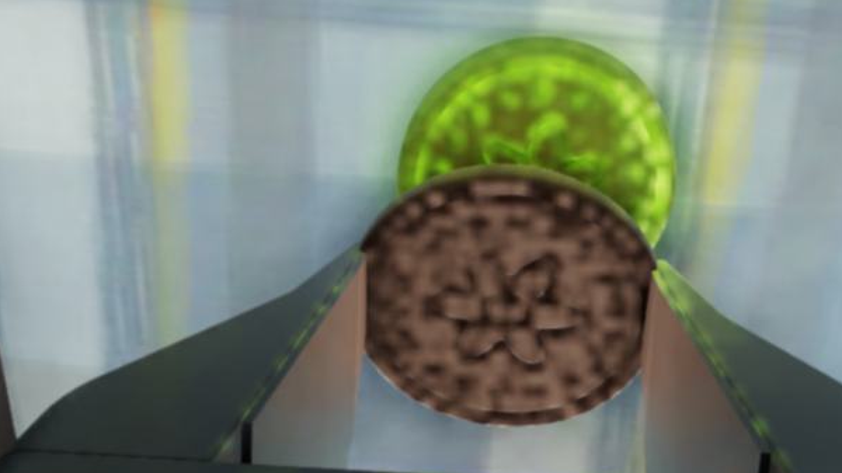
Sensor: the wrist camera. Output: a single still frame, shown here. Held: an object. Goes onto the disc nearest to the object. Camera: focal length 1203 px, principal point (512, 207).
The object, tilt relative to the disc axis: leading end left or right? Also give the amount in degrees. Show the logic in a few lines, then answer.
Leading end at (506, 290)
10 mm back along its center line: (503, 324)
If it were straight, that would be at (504, 324)
The difference has a component of 0.8 px left
At about 6.77 px/mm, that's 0.8 / 6.77 = 0.1 mm
Its back end leans asin(0.1 / 10) = 1° that way, so its leading end points right
=> right, 1 degree

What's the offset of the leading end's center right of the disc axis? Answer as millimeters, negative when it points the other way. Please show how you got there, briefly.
Leading end at (506, 290), disc at (537, 189)
Gap along the axis ≈ 10.2 mm
Pushed straight on, it lands at (507, 258)
Its miss has a component of 28.2 px left
Scale that way ≈ 6.24 px/mm
Offset = 28.2 / 6.24 = 4.5 mm
=> -4.5

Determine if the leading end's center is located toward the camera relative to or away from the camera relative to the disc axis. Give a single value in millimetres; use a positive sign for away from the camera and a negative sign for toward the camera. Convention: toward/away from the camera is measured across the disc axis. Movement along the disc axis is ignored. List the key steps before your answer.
Leading end at (506, 290), disc at (537, 189)
Gap along the axis ≈ 10.2 mm
Pushed straight on, it lands at (507, 258)
Its miss has a component of 68.8 px away from the camera
Scale that way ≈ 5.53 px/mm
Offset = 68.8 / 5.53 = 12.4 mm
=> 12.4
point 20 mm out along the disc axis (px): (537, 251)
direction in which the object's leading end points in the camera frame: [0.03, -0.45, 0.89]
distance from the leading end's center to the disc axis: 13.2 mm
